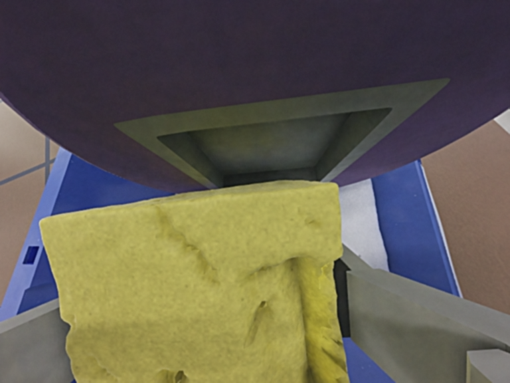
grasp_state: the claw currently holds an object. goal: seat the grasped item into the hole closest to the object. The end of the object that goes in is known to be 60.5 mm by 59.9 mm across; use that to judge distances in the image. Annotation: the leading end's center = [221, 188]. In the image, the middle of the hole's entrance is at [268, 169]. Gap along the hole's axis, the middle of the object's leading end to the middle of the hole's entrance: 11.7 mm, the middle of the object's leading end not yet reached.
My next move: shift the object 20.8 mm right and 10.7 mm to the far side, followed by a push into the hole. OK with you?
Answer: No. Swing the object's back end 5 deg left and 19 deg to the near side, pivoting on its leading end. Then make that move, and guide it straight in.
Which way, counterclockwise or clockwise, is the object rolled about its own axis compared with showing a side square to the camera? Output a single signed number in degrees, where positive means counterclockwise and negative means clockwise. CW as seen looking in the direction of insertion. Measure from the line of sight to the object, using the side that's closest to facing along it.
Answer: 16
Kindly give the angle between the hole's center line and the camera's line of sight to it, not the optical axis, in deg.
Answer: 67
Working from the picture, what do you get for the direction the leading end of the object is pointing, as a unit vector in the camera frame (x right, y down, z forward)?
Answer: [-0.13, -0.99, -0.07]
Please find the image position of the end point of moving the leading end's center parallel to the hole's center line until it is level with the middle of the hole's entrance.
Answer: [221, 161]
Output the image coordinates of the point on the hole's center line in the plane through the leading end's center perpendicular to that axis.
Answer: [270, 193]
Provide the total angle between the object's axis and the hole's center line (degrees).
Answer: 19
